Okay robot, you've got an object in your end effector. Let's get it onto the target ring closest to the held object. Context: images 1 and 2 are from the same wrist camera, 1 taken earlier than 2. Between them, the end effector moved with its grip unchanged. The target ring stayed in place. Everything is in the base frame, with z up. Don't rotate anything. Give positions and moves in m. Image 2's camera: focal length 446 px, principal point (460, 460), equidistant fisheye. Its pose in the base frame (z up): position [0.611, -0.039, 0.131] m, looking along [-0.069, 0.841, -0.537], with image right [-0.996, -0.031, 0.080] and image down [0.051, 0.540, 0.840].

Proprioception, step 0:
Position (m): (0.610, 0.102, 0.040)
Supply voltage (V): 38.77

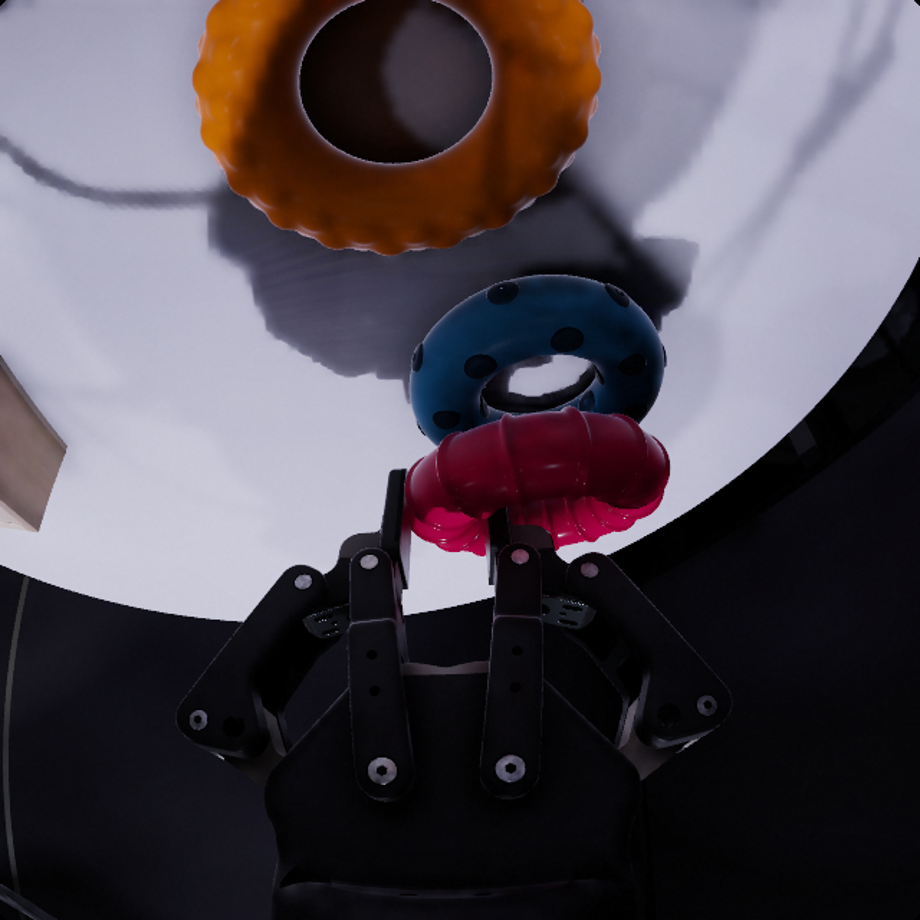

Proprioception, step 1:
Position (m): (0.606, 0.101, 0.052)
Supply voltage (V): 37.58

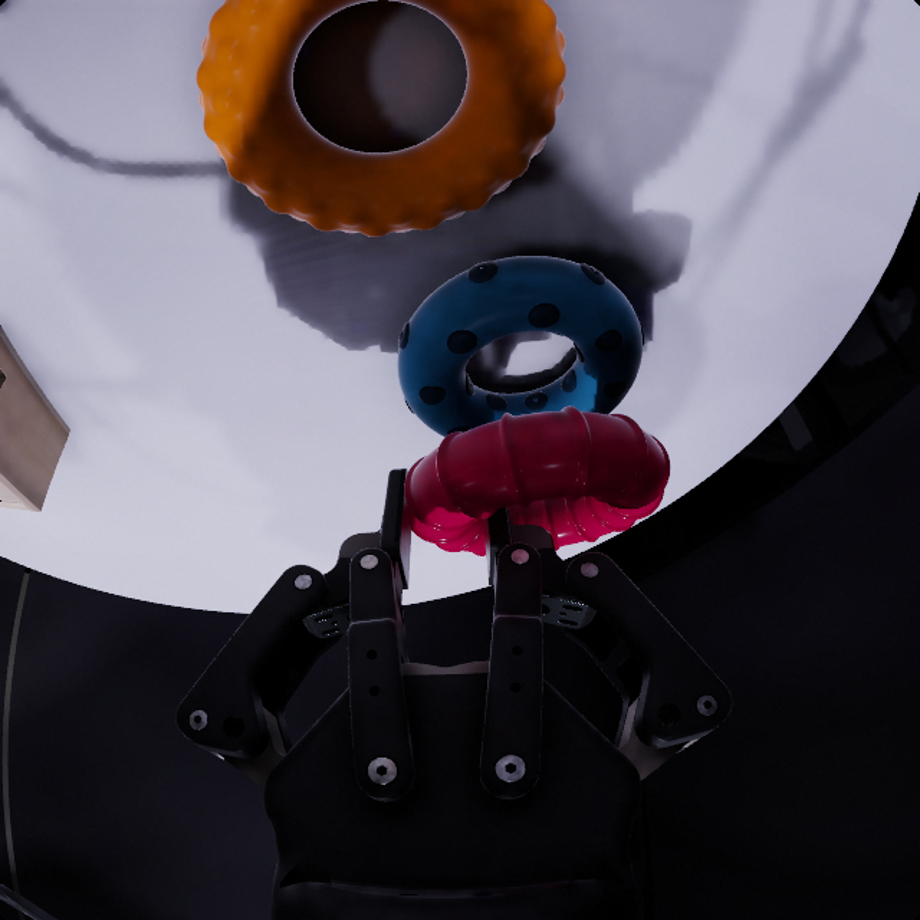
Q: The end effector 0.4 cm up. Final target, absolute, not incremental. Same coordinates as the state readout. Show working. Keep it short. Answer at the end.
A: Now at (0.606, 0.101, 0.052)
Move by (0.000, 0.000, 0.004)
x: 0.606 + 0.000 = 0.606
y: 0.101 + 0.000 = 0.101
z: 0.052 + 0.004 = 0.056
Answer: (0.606, 0.101, 0.056)

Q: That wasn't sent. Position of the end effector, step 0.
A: (0.610, 0.102, 0.040)

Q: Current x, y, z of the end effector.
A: (0.606, 0.101, 0.052)
